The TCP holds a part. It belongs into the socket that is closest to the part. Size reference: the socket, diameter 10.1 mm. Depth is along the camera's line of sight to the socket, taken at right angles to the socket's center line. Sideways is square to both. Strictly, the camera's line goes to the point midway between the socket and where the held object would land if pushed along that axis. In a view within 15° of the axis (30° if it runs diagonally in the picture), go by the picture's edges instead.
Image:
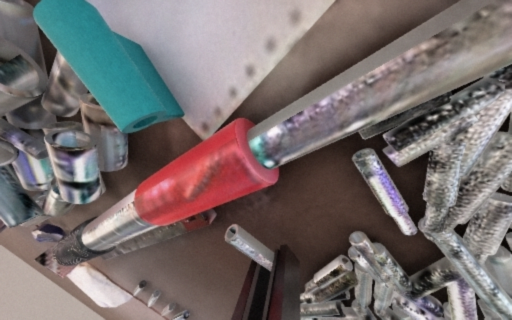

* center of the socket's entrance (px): [145, 122]
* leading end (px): [231, 232]
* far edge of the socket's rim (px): [147, 124]
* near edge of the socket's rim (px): [143, 119]
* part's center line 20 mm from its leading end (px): [256, 250]
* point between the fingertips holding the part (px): [276, 257]
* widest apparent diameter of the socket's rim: 28 px
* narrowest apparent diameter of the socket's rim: 6 px
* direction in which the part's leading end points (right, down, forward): [-0.59, -0.67, -0.46]
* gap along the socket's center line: 0.0600 m
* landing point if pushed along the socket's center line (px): [149, 118]
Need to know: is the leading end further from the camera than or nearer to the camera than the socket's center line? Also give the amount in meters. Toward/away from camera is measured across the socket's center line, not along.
0.0022 m nearer
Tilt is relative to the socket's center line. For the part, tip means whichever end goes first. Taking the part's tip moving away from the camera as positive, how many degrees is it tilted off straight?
-10°
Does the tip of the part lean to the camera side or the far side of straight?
It leans to the camera side, by 10°.
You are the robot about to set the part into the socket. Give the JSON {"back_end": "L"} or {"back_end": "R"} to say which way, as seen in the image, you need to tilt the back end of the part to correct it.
{"back_end": "L"}
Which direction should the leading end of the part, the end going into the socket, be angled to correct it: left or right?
right
